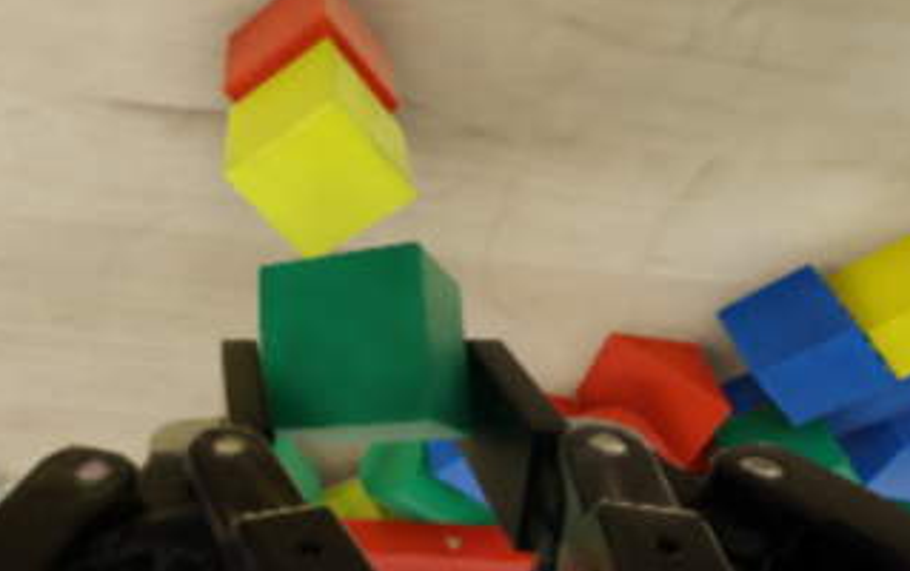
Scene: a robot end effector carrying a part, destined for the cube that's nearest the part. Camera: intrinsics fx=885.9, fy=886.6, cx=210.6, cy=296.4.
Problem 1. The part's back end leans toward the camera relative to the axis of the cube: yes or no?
No

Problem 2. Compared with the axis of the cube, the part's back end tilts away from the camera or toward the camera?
Away

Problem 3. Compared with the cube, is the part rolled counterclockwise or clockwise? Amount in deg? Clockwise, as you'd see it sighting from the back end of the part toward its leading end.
Clockwise, 13 deg

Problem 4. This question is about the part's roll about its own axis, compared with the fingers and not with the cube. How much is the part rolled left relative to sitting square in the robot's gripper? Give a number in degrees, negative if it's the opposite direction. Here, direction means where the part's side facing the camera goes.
29

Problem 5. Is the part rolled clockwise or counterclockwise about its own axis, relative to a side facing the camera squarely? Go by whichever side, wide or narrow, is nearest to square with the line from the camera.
Counterclockwise

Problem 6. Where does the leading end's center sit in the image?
(362, 274)

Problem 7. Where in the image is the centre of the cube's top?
(321, 187)

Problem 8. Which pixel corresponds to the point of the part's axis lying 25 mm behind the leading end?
(370, 410)

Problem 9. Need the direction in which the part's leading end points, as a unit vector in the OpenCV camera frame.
[-0.01, -0.97, 0.26]

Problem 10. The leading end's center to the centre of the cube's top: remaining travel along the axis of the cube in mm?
29.6 mm

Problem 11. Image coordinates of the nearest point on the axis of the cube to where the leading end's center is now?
(328, 277)

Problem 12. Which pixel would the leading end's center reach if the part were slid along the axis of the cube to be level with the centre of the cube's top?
(351, 185)
